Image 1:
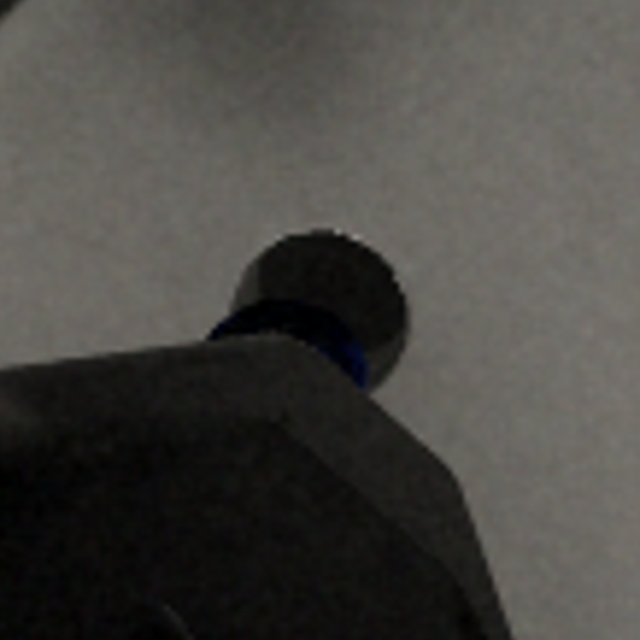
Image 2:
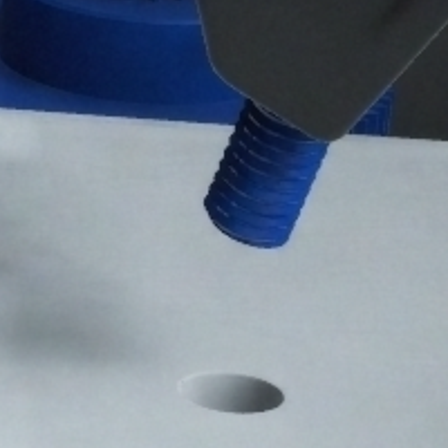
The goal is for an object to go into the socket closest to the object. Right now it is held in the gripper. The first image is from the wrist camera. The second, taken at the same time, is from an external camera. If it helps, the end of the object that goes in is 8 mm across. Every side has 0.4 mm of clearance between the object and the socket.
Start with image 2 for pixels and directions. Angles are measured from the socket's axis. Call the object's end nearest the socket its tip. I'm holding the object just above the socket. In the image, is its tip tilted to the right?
No
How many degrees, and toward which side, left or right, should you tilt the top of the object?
14 degrees, left
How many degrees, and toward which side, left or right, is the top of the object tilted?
14 degrees, right
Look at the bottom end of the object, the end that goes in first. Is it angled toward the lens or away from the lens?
away
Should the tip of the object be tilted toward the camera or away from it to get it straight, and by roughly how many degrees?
Toward the camera, 11°
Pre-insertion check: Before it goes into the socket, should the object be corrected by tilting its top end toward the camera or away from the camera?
Its top end should be tilted 11° away from the camera.
